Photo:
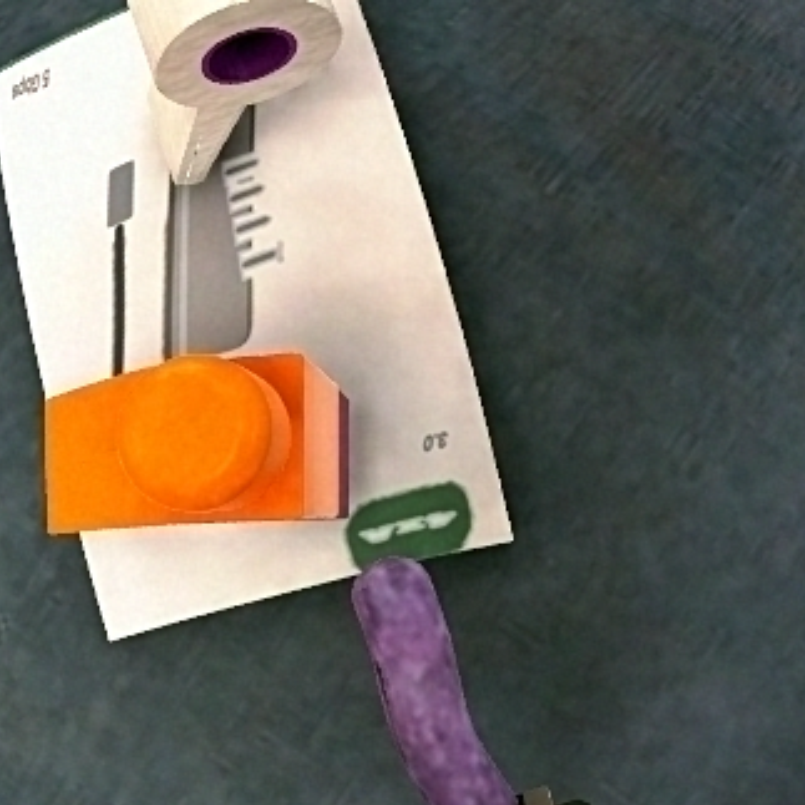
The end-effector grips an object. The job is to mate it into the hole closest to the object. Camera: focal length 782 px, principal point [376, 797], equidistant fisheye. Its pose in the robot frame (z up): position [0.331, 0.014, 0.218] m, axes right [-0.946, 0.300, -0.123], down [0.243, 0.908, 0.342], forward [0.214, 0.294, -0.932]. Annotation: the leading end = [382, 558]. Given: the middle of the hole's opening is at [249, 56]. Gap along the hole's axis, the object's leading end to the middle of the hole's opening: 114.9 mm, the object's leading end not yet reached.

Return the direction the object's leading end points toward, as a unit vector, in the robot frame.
[0.00, -1.00, 0.01]
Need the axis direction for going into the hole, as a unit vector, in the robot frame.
[0.00, -1.00, 0.00]
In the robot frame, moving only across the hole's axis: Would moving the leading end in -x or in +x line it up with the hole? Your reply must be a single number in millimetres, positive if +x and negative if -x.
-7
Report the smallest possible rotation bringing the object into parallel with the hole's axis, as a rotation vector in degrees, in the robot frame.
[1, 0, 0]
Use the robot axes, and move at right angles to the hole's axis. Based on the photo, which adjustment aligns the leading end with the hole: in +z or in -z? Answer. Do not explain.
-z
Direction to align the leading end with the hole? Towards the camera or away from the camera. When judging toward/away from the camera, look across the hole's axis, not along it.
Away
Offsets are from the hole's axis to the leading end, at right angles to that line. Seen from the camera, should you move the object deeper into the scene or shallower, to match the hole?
Deeper
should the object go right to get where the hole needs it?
yes
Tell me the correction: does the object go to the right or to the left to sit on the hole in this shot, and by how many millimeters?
To the right, 8 millimeters
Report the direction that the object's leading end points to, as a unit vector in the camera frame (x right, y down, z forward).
[-0.30, -0.90, -0.31]
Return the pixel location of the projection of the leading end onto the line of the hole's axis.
[422, 546]
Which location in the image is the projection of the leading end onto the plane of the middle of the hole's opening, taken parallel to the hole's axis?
[209, 56]
